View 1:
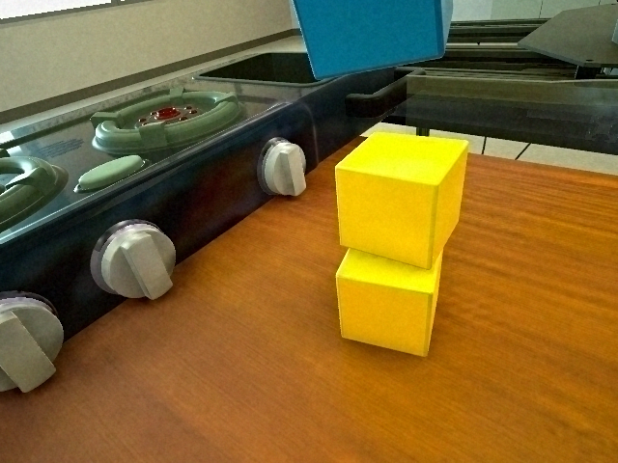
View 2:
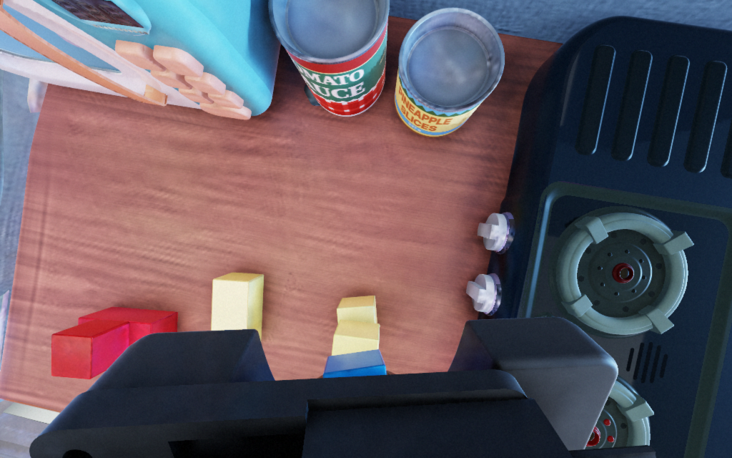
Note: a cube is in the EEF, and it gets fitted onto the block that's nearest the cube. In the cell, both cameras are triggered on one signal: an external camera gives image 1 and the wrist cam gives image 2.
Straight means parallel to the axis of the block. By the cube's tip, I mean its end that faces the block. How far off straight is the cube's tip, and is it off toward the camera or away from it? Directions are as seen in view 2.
12°, away from the camera

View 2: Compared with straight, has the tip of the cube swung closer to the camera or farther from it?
farther

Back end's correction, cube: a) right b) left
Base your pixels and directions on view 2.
b

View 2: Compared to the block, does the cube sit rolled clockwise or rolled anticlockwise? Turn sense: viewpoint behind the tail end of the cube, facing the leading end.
anticlockwise

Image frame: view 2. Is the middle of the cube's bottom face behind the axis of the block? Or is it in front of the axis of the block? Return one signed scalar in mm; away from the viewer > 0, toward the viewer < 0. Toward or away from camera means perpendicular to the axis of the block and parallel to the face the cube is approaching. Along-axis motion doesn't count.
-3.7

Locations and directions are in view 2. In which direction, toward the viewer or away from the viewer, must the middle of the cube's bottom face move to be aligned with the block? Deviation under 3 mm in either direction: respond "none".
away
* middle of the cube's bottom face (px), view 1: (385, 45)
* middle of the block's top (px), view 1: (402, 152)
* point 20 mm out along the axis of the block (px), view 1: (403, 81)
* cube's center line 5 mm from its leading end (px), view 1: (382, 24)
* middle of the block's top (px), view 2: (354, 358)
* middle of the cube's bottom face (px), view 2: (356, 379)
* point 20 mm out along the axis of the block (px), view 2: (351, 375)
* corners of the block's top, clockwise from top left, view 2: (332, 334), (379, 339), (375, 383), (328, 378)
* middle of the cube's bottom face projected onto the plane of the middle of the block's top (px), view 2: (360, 354)
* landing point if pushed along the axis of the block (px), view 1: (386, 156)

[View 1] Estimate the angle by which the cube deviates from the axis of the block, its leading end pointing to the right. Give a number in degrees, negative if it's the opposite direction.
+9

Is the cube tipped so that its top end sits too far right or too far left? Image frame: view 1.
left

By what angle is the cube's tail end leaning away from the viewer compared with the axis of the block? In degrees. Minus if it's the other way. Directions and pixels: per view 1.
-9

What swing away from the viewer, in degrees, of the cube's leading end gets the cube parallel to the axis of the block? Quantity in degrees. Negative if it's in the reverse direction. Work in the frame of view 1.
-9
